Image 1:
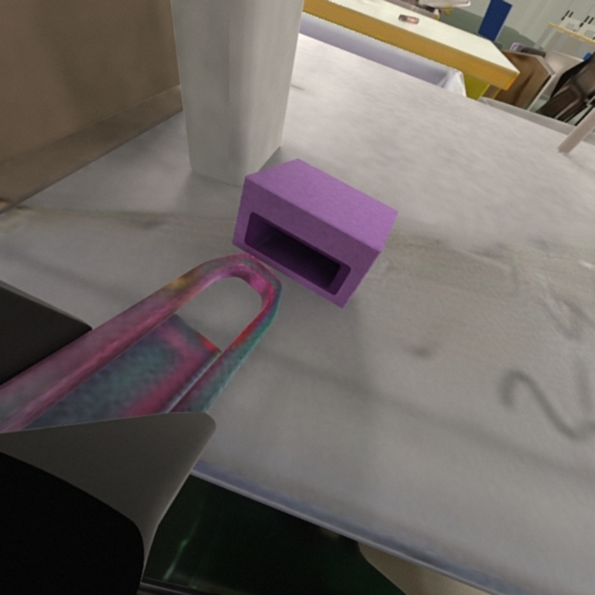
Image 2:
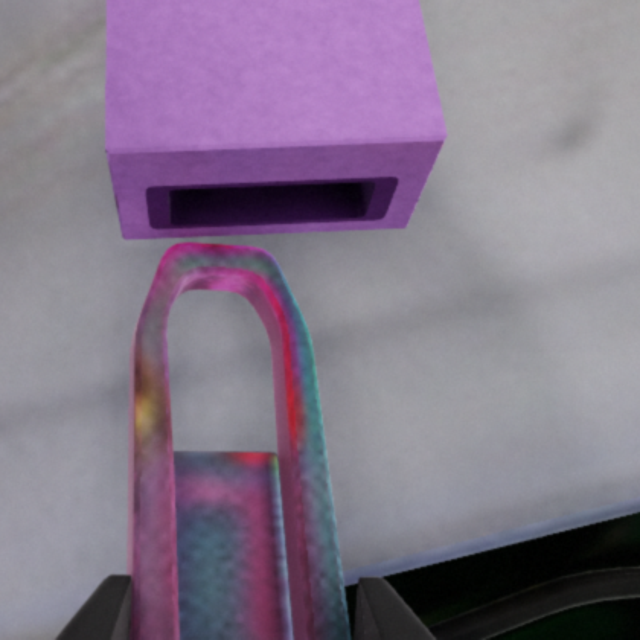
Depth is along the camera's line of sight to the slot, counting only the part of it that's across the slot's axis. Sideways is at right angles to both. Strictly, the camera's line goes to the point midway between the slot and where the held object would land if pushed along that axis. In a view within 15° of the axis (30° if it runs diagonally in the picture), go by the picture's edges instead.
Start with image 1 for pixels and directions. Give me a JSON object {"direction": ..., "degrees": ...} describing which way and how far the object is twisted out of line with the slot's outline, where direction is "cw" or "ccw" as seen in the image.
{"direction": "cw", "degrees": 13}

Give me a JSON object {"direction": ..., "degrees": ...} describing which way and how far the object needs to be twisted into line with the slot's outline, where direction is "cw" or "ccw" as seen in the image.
{"direction": "ccw", "degrees": 13}

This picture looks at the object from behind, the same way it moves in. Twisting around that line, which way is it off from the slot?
Clockwise.

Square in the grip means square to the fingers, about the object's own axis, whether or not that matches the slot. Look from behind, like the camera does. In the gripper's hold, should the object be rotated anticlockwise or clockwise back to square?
It should be rotated anticlockwise by 15 degrees.

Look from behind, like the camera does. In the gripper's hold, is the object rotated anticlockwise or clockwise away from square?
It's rotated clockwise by 15 degrees.

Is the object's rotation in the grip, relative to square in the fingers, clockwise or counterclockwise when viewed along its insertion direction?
Clockwise

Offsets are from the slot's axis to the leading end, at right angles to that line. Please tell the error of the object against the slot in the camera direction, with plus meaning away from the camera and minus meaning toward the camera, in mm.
+14 mm

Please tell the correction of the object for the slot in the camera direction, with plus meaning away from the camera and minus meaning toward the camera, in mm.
-14 mm
